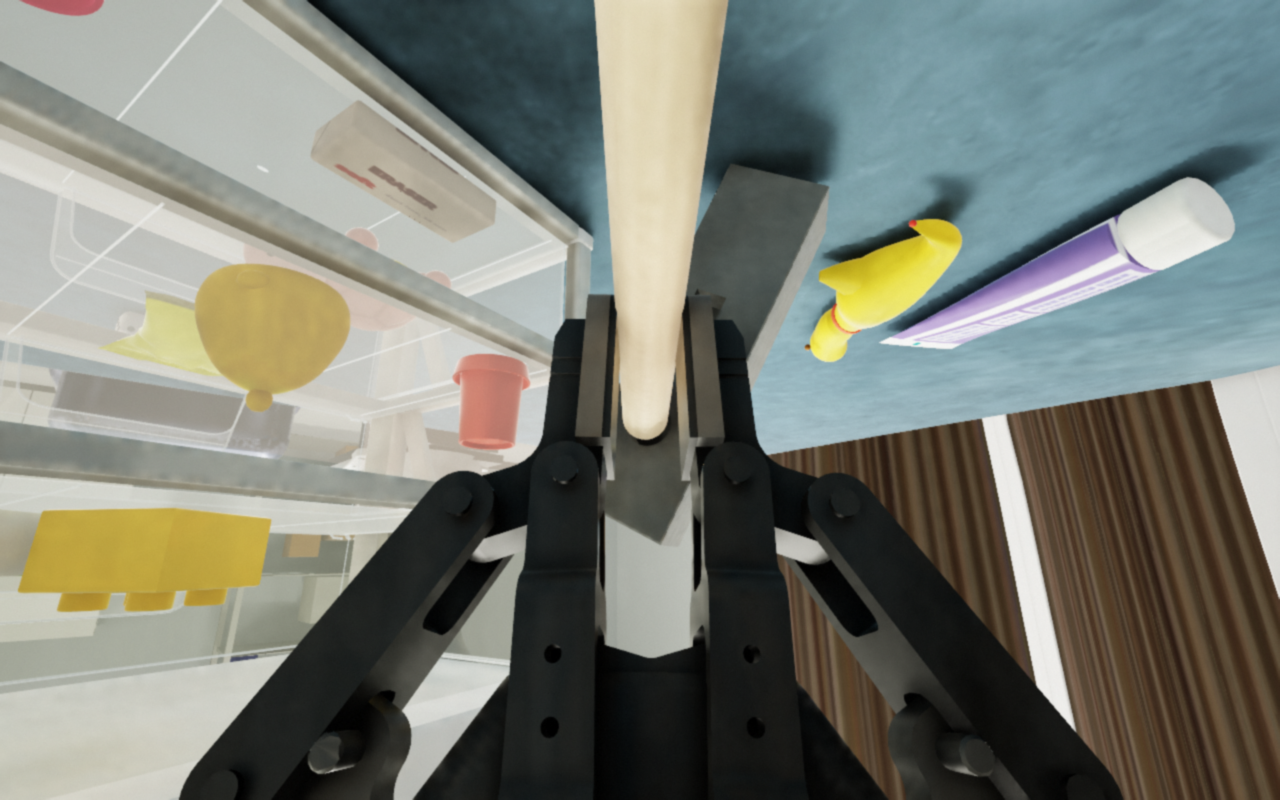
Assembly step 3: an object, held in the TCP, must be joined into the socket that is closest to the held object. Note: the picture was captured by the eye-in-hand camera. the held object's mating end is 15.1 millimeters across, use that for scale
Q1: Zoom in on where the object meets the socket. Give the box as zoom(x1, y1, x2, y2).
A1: zoom(550, 330, 710, 490)
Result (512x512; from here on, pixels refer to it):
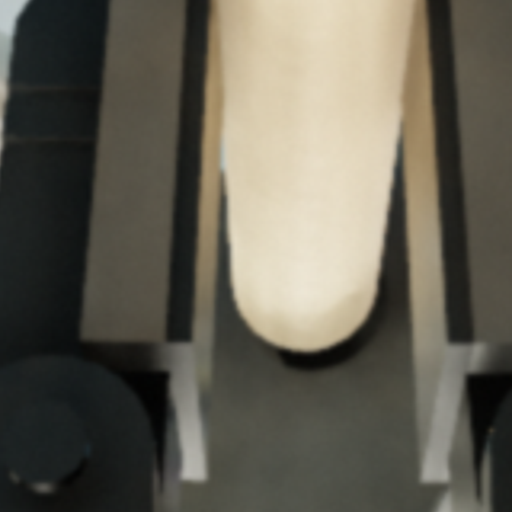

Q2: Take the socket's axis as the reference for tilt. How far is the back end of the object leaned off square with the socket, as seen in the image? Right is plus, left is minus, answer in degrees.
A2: 15.7°

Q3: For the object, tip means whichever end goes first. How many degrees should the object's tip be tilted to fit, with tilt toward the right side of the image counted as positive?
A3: 15.7°

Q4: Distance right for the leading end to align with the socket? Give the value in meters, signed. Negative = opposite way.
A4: 0.0000

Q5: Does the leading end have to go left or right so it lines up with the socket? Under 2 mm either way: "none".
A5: none

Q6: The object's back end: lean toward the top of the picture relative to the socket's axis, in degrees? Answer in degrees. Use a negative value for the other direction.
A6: 6.6

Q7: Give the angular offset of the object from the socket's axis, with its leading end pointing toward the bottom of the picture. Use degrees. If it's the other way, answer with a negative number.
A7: 6.6
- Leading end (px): (304, 289)
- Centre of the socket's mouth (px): (313, 296)
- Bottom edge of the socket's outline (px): (313, 370)
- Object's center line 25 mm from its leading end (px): (307, 192)
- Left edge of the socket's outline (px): (241, 301)
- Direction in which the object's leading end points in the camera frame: [0.00, 0.40, 0.92]
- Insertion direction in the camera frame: [0.27, 0.28, 0.92]
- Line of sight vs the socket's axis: 20.3 deg
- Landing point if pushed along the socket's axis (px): (314, 298)
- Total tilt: 17.1 deg
